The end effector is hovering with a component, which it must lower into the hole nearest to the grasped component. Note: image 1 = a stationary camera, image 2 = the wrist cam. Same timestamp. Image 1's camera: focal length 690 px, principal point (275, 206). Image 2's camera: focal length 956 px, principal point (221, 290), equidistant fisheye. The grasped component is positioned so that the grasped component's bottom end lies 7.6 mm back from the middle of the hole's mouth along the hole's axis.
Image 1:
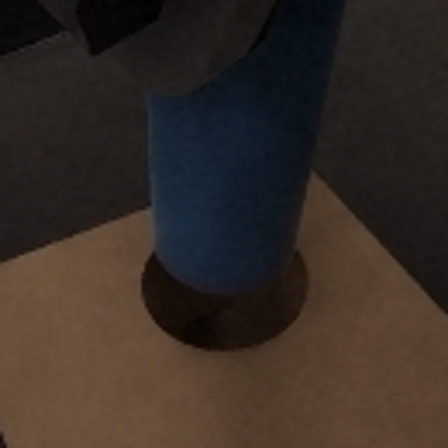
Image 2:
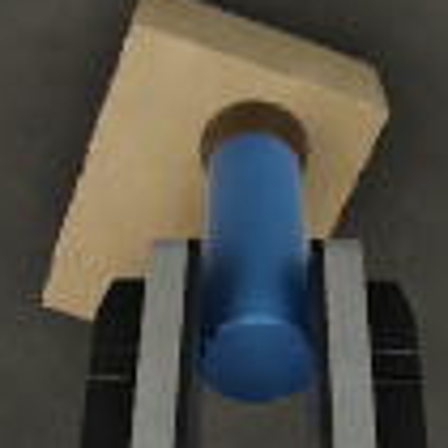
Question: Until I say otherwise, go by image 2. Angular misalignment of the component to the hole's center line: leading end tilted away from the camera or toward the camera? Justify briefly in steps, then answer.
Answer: If it were straight, the component would be seen about 26° from end-on
It's seen about 31° from end-on
Its back end leans 31 - 26 = 5° away from the camera, so its leading end points toward the camera
Answer: toward
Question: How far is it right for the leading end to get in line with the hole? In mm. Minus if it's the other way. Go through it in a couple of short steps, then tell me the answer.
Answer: Leading end at (253, 170), hole at (254, 151)
Gap along the axis ≈ 7.6 mm
Pushed straight in, it lands at (253, 151)
Its miss has a component of 0.7 px left
Scale that way ≈ 5.49 px/mm
Offset = 0.7 / 5.49 = 0.1 mm
Answer: 0.1
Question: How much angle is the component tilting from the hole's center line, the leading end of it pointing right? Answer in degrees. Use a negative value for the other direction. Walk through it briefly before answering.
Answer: Leading end at (253, 170)
30 mm back along its center line: (255, 274)
If it were straight, that would be at (253, 260)
The difference has a component of 2.1 px right
At about 6.71 px/mm, that's 2.1 / 6.71 = 0.3 mm
Its back end leans asin(0.3 / 30) = 1° that way, so its leading end points left
Answer: -1
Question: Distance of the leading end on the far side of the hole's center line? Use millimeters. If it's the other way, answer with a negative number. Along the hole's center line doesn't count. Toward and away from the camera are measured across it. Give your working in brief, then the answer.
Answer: Image 2: leading end at (253, 170), hole at (254, 151)
Image 1: leading end at (224, 238), hole at (225, 278)
Let g be the gap along the axis, d the offset away from image 2's camera, and s the offset to the right in image 2
s ≈ -0.1 mm
In image 2 it looks 3.3 mm out along the axis: 0.43 g + 0.9 d = 3.3
In image 1 it looks 4.6 mm out along the axis: 0.62 g - 0.52 d + 0.59 s = 4.6
Solving: g = 7.6 mm, d = 0.1 mm
Answer: 0.1
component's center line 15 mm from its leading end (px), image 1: (233, 140)
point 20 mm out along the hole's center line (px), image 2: (254, 203)
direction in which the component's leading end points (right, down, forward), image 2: [0.02, -0.62, 0.78]
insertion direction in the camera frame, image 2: [0.03, -0.55, 0.83]
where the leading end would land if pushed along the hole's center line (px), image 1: (225, 280)
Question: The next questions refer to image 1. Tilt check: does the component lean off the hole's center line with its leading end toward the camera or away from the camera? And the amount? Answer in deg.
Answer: 3 degrees away
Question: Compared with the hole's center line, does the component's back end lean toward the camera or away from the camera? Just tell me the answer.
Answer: toward
